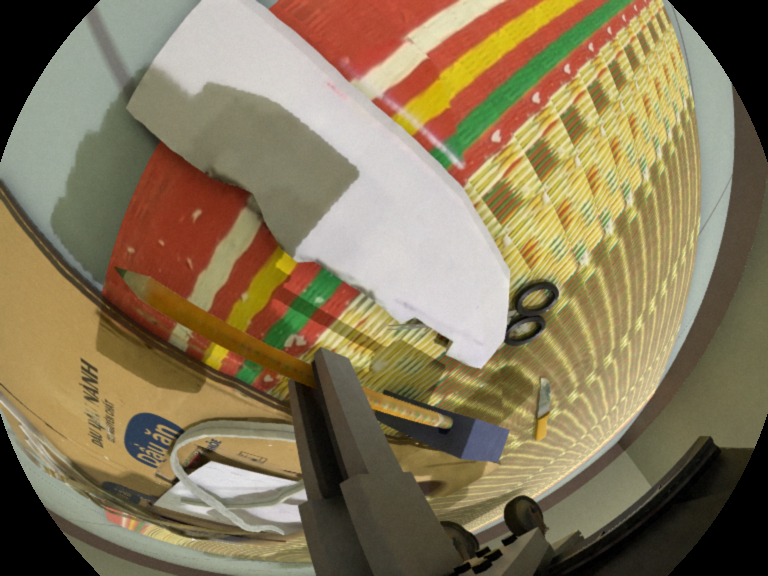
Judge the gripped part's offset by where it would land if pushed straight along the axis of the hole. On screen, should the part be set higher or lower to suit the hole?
lower

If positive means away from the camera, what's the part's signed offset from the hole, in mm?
-3.5 mm
